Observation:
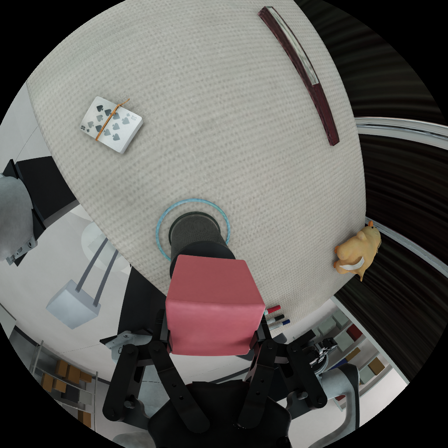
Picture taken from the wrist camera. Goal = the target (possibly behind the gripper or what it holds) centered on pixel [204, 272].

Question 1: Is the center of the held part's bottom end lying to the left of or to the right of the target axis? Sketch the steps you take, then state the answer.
Leading end at (210, 285), target at (204, 272)
Gap along the axis ≈ 29.1 mm
Pushed straight on, it lands at (205, 268)
Its miss has a component of 1.9 px to the right
Scale that way ≈ 0.82 px/mm
Offset = 1.9 / 0.82 = 2.3 mm
Answer: Right
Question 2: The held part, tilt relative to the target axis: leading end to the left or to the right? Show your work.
Leading end at (210, 285)
50 mm back along its center line: (212, 320)
If it were straight, that would be at (222, 323)
The difference has a component of 8.4 px to the left
At about 1.18 px/mm, that's 8.4 / 1.18 = 7.1 mm
Its tail end leans asin(7.1 / 50) = 8° that way, so its leading end points to the right
Answer: Right
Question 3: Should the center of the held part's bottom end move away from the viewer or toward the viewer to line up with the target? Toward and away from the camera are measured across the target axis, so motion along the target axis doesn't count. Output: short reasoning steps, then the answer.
Leading end at (210, 285), target at (204, 272)
Gap along the axis ≈ 29.1 mm
Pushed straight on, it lands at (205, 268)
Its miss has a component of 3.5 px toward the viewer
Scale that way ≈ 0.62 px/mm
Offset = 3.5 / 0.62 = 5.6 mm
Answer: Away
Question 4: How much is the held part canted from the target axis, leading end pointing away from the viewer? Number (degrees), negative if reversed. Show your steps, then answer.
If it were straight, the held part would be seen about 46° from end-on
It's seen about 38° from end-on
Its tail end leans 46 - 38 = 8° toward the viewer, so its leading end points away from the viewer
Answer: 8
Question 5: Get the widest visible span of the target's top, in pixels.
68
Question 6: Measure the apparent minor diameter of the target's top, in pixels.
52
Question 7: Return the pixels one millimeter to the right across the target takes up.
0.8
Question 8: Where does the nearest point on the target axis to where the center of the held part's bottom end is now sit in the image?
(209, 289)
